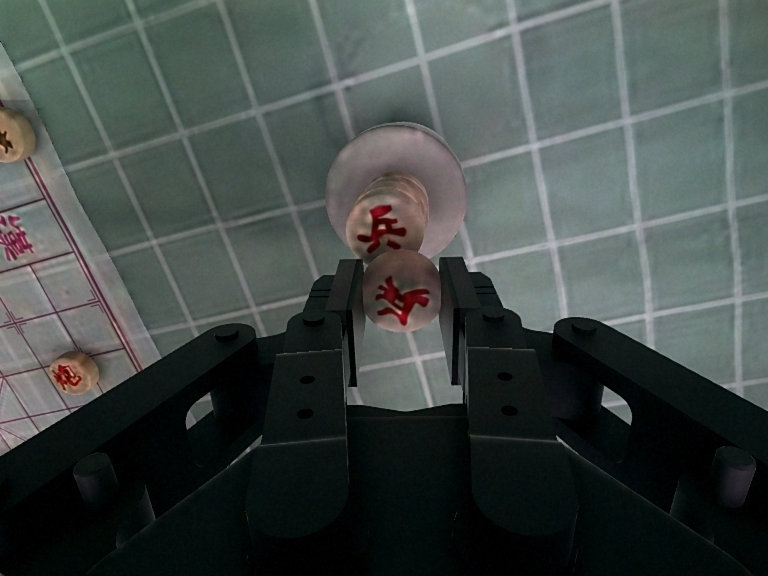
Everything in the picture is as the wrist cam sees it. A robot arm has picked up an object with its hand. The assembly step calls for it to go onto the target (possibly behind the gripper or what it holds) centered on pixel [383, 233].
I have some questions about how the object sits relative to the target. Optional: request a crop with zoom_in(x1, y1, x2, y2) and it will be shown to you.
zoom_in(310, 170, 550, 410)
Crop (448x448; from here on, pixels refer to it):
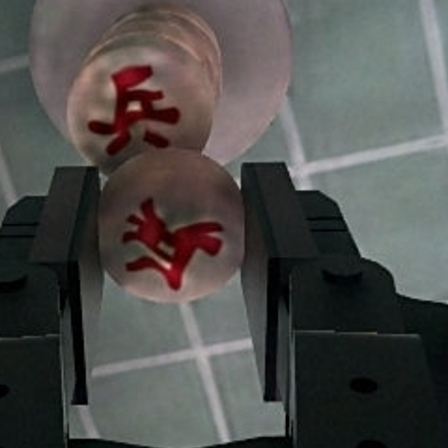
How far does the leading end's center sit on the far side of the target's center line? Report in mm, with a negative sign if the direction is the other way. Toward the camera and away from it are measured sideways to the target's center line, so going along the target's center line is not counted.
12.5
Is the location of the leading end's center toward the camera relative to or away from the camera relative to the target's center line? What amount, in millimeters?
12.5 mm away
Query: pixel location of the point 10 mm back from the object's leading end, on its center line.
[171, 242]
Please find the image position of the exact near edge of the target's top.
[157, 48]
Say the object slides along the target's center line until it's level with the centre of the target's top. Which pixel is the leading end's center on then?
[173, 200]
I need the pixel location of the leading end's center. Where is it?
[170, 212]
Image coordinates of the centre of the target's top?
[137, 118]
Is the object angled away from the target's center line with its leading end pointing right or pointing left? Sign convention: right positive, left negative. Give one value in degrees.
-7
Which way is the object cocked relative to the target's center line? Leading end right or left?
left
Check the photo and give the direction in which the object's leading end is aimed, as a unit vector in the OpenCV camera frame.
[0.02, -0.49, 0.87]
